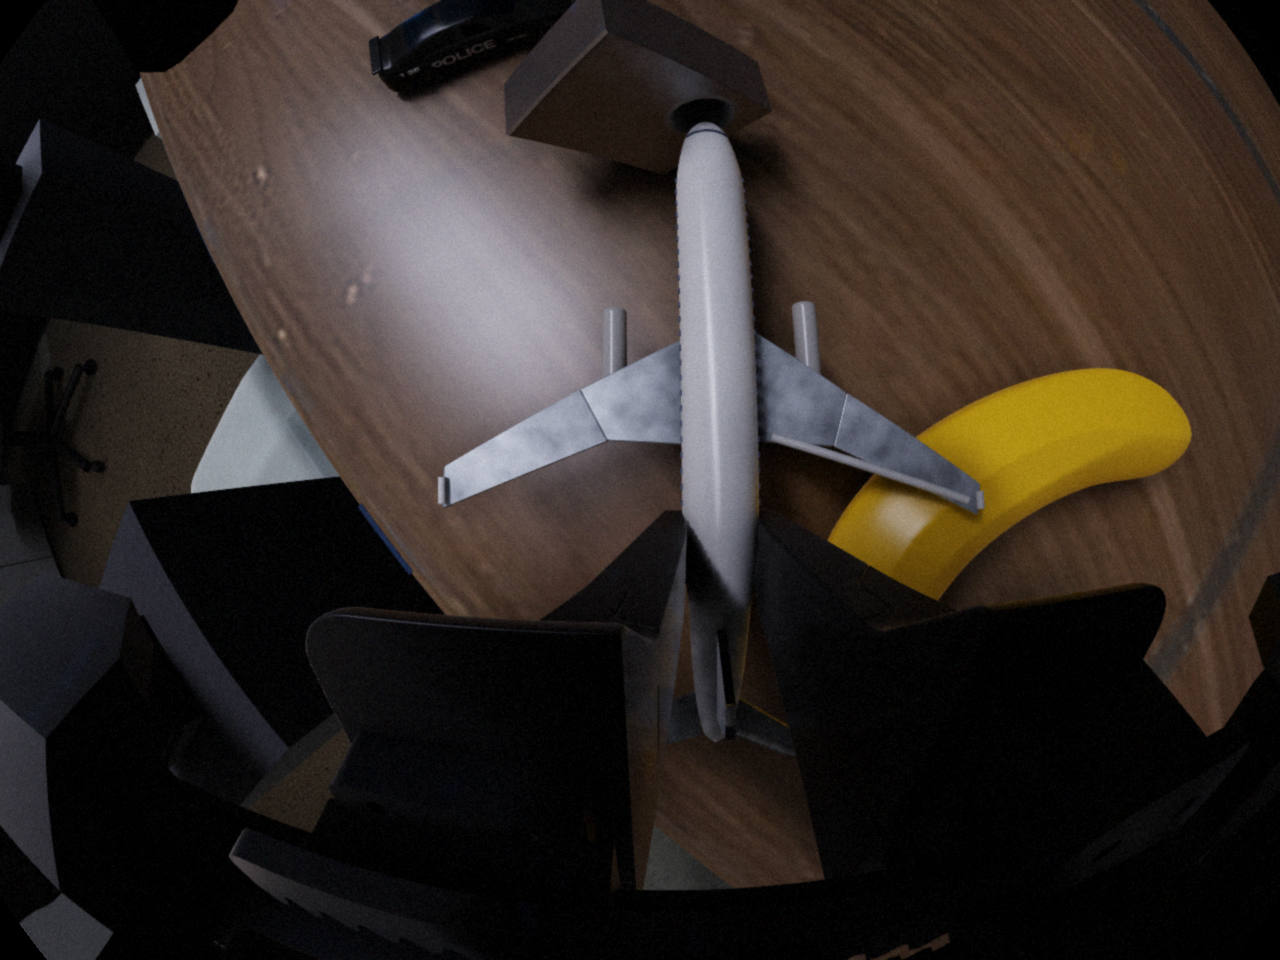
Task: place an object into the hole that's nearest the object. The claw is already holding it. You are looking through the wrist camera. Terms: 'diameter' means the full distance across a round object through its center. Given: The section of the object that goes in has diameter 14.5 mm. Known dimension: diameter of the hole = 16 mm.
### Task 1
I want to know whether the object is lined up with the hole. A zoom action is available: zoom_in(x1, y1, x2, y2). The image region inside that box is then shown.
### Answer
zoom_in(540, 50, 820, 330)
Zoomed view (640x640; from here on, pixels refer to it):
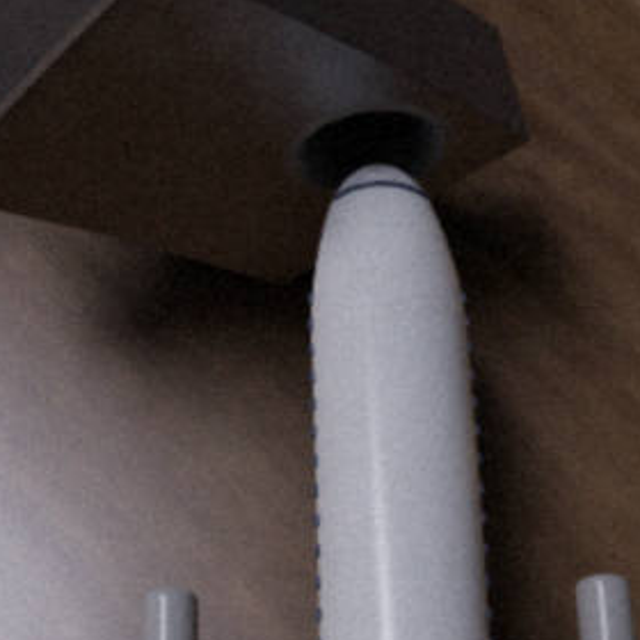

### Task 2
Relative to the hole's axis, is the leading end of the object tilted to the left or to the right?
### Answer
right

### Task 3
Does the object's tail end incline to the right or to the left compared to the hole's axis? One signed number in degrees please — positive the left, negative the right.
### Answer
+5

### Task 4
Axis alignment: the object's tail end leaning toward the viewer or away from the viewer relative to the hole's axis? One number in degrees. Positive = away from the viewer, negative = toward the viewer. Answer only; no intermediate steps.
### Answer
-6
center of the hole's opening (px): (371, 153)
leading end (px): (377, 171)
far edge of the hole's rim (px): (379, 190)
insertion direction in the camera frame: [-0.13, -0.99, -0.06]
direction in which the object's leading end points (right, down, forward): [-0.01, -1.00, 0.02]
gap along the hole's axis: 2.6 mm
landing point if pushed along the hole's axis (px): (373, 153)
